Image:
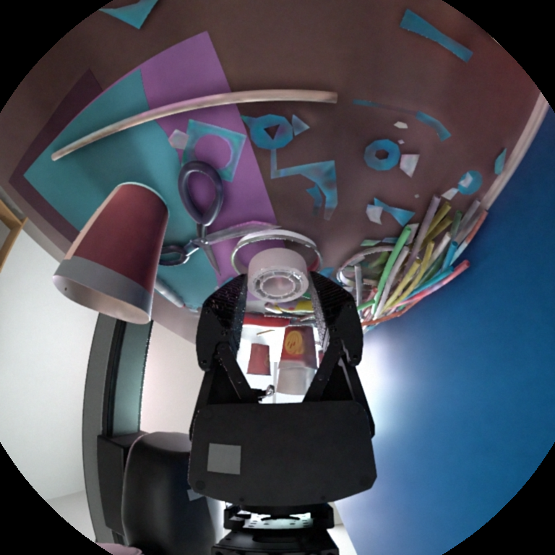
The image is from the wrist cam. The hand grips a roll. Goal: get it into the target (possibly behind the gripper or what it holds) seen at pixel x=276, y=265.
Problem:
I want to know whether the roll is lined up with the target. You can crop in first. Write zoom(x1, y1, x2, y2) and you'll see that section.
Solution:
zoom(200, 180, 370, 350)
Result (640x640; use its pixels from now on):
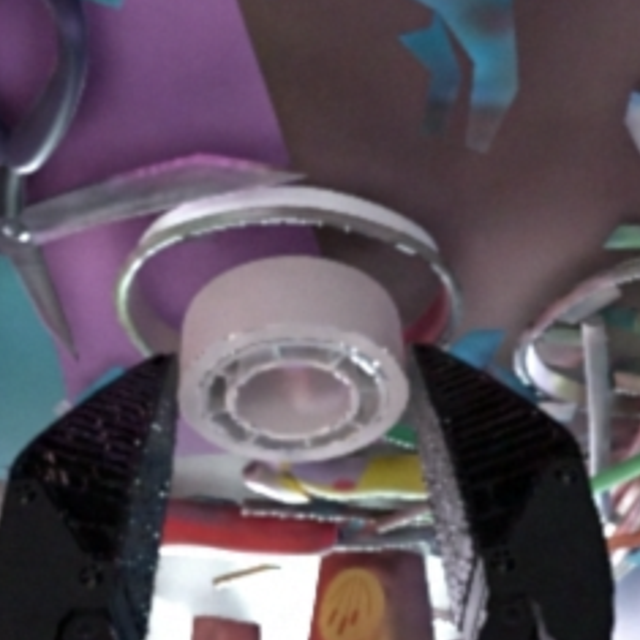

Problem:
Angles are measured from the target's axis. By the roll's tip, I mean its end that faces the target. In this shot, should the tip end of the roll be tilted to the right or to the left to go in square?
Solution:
It should be tilted to the right.

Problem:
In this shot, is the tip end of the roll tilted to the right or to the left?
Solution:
It's tilted to the left.

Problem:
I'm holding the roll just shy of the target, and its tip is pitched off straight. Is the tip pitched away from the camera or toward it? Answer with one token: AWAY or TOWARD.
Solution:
AWAY

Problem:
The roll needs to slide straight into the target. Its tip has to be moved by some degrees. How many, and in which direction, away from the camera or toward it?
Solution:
11 degrees, toward the camera.

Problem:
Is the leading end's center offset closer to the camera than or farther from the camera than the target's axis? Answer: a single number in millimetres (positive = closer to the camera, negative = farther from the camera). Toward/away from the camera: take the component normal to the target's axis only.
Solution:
4.0

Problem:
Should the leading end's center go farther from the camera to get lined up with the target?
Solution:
Yes

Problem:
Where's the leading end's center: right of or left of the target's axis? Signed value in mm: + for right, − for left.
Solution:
1.1

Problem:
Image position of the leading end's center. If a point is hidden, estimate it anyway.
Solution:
(291, 333)

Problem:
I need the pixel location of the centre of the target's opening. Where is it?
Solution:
(287, 322)

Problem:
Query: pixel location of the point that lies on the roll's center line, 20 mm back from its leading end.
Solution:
(293, 400)

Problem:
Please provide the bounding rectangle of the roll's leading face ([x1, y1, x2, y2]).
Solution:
[183, 255, 398, 398]

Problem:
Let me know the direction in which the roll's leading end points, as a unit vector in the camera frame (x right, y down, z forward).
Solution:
[-0.02, -0.78, 0.63]

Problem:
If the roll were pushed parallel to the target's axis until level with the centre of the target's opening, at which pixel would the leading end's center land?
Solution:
(292, 313)

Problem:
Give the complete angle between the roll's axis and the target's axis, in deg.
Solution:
11 degrees
